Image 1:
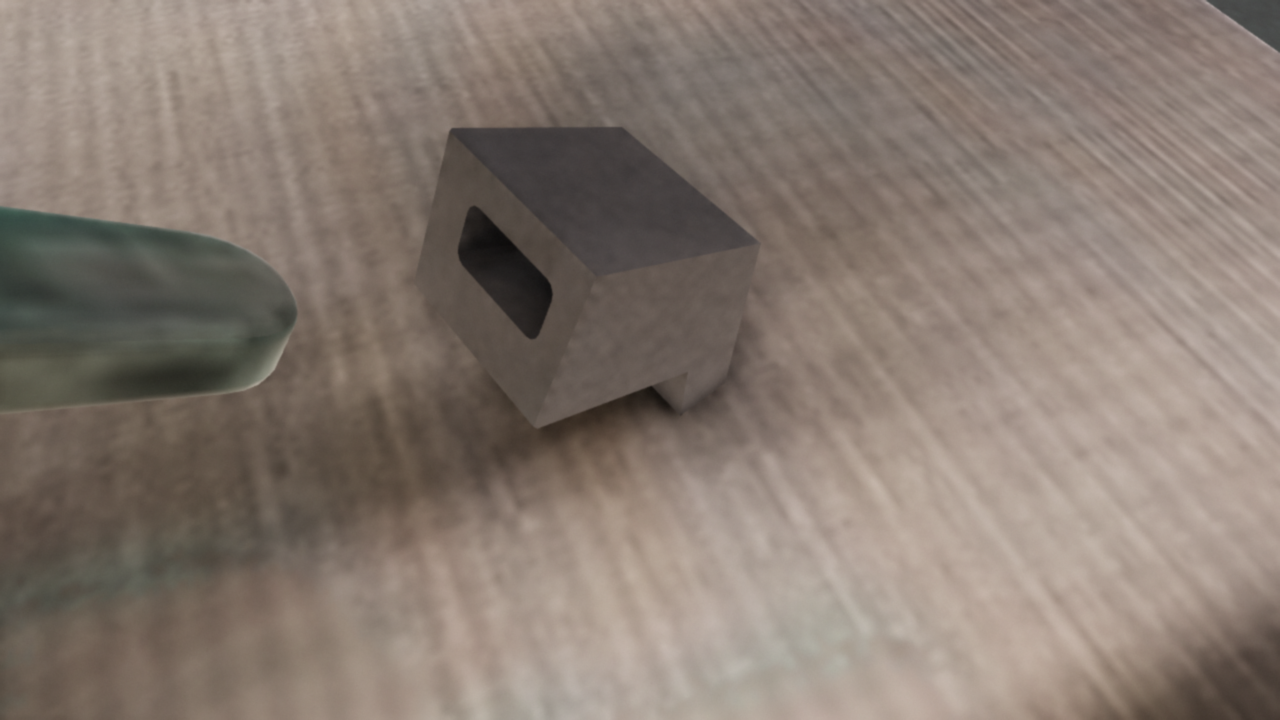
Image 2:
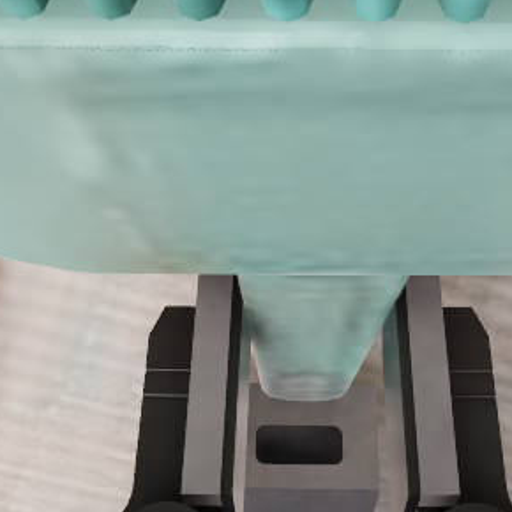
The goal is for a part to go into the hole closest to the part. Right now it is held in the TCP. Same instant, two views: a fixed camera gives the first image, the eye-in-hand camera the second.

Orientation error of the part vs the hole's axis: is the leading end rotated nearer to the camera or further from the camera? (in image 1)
further
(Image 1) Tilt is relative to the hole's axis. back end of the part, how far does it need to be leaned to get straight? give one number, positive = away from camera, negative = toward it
+11°
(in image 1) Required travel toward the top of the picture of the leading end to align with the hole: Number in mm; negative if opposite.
0
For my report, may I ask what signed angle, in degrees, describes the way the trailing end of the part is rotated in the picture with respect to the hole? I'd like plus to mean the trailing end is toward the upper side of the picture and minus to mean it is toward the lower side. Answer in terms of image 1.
+11°
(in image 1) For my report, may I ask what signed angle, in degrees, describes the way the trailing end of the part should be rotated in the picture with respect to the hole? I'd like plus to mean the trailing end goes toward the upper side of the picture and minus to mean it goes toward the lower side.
-11°
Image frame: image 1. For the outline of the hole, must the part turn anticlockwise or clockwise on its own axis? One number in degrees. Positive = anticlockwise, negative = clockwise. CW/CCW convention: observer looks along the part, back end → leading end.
0
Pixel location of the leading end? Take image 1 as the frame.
(279, 311)
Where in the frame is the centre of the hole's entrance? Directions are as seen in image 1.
(502, 271)
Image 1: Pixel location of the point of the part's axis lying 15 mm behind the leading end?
(126, 307)
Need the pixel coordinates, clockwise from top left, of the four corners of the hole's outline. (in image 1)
(470, 199), (556, 288), (534, 345), (455, 257)
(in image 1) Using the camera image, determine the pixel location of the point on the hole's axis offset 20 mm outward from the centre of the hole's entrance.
(369, 295)
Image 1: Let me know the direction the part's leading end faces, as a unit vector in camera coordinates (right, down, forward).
[0.55, -0.03, 0.83]
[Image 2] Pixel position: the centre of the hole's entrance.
(299, 444)
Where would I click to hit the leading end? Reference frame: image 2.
(304, 381)
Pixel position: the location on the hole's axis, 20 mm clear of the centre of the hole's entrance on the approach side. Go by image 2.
(302, 405)
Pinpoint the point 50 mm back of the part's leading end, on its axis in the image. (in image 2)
(314, 309)
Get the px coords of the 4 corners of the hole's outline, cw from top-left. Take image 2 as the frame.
(256, 424), (342, 426), (343, 465), (255, 463)
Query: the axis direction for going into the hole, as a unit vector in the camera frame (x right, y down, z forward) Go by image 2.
[-0.04, 0.48, 0.88]
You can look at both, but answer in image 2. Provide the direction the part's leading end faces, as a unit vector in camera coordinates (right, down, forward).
[-0.03, 0.22, 0.97]
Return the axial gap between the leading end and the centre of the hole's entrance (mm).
31 mm
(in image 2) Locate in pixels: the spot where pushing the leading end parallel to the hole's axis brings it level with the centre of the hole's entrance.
(299, 444)
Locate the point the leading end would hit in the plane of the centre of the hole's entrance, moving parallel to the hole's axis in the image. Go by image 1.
(502, 272)
